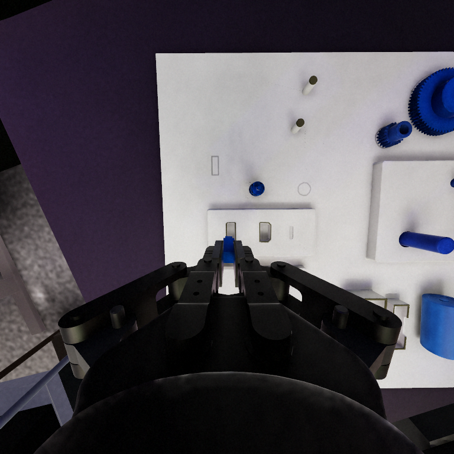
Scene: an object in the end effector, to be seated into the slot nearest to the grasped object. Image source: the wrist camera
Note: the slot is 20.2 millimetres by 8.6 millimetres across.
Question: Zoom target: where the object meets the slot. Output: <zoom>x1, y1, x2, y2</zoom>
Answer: <zoom>180, 190, 280, 290</zoom>
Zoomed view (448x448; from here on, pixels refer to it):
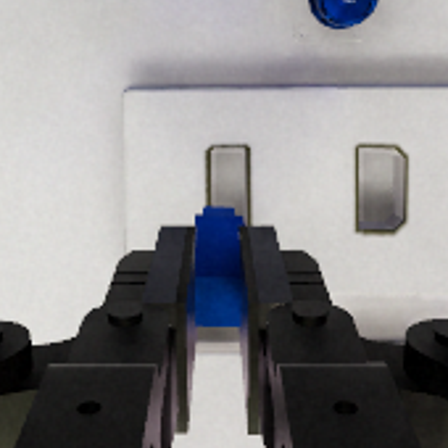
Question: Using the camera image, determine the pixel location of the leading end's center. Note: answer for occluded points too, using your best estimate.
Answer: [219, 246]
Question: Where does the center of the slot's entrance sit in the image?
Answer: [229, 190]
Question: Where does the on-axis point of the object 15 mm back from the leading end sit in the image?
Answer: [220, 276]
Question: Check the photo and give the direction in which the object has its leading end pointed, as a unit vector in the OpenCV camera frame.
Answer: [0.00, -0.28, 0.96]
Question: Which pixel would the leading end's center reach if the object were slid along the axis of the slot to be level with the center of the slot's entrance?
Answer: [217, 222]
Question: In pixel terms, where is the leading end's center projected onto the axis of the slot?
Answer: [233, 209]
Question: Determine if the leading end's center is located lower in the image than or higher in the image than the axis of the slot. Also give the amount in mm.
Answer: 8 mm lower
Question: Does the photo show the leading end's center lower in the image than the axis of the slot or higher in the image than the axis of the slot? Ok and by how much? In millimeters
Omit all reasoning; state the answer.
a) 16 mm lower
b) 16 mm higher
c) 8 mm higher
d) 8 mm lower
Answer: d
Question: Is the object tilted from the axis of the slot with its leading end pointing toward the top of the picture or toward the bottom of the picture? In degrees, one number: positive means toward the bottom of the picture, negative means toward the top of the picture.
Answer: -11
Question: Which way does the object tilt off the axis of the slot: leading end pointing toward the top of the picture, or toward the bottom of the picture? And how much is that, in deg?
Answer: 11° up
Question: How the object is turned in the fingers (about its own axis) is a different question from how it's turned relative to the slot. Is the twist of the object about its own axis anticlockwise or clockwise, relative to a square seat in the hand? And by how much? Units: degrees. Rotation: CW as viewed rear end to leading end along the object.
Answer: 0°
